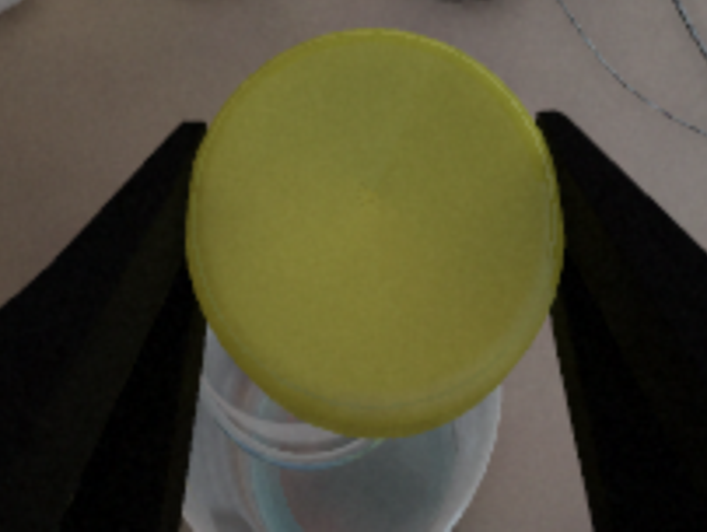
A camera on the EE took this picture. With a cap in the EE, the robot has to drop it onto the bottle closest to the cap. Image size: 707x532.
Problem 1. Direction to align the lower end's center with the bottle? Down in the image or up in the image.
up
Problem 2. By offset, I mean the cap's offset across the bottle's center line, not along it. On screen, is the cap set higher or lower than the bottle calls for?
lower
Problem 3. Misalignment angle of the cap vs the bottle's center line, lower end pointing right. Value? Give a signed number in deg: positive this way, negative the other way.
-1
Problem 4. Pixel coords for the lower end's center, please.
x=374, y=238
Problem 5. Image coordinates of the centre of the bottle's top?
x=296, y=278
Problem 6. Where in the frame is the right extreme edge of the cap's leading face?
x=542, y=235
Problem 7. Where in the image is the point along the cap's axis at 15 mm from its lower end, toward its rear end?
x=372, y=203
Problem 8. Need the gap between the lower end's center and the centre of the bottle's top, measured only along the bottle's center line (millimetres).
26.0 mm
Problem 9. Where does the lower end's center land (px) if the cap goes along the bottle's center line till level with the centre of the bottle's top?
x=379, y=292
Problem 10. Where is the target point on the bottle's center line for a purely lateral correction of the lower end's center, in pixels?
x=275, y=223
